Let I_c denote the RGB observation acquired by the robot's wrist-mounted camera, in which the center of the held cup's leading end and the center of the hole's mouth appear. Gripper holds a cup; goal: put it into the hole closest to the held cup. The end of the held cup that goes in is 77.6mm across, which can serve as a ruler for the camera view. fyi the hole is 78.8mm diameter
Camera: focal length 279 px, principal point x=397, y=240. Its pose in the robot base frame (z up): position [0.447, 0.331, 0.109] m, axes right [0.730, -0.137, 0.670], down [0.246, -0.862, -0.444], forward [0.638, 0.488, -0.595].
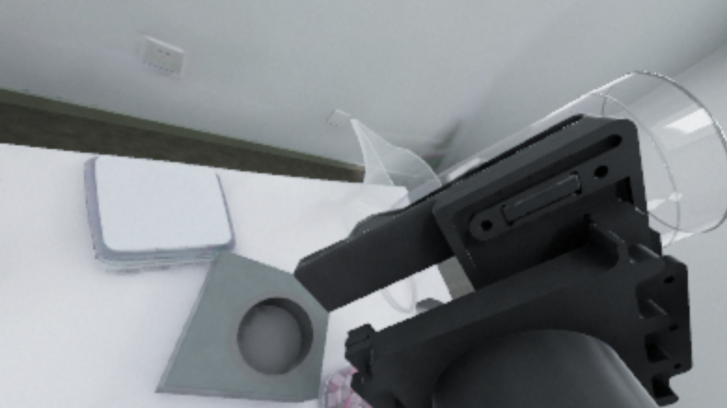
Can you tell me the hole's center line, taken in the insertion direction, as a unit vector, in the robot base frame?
[0.00, 0.00, -1.00]
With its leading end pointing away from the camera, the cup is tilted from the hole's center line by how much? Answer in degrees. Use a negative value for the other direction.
-19
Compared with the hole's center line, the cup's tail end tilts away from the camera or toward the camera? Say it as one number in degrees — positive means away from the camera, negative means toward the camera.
19
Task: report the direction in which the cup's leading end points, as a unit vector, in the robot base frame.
[-0.34, -0.08, -0.94]
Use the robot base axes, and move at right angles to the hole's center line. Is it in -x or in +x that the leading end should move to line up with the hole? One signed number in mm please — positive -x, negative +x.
-0.2
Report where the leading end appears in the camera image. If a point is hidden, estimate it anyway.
x=389, y=269
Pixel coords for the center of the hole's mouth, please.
x=278, y=333
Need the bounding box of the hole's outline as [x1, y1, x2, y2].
[237, 297, 313, 374]
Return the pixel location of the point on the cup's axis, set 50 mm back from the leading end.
x=459, y=239
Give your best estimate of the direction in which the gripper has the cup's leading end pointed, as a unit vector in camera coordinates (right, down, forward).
[-0.86, 0.40, 0.30]
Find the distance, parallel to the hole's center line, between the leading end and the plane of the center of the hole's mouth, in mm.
Unclear at this size: about 160 to 194 mm. A closer look would settle it.
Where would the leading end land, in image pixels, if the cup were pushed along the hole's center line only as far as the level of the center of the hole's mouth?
x=278, y=334
